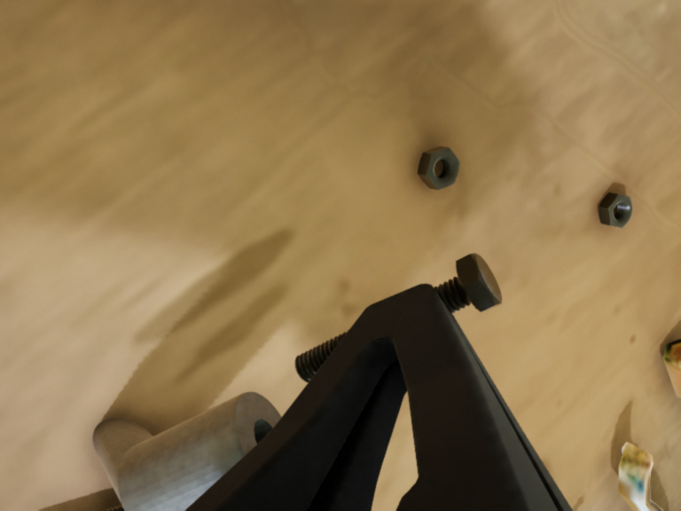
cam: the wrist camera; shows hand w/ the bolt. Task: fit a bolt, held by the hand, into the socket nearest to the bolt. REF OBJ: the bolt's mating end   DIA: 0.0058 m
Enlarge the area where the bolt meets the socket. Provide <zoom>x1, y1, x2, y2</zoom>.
<zoom>160, 291, 380, 511</zoom>
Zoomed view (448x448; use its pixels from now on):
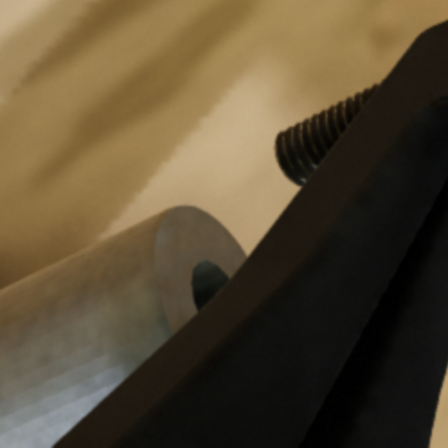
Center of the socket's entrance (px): [219, 304]
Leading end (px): [290, 160]
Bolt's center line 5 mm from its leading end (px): [332, 139]
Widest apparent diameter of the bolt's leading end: 61 px
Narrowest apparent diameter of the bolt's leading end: 28 px
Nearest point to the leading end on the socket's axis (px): [331, 252]
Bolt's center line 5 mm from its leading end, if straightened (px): [333, 139]
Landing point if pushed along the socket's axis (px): [180, 213]
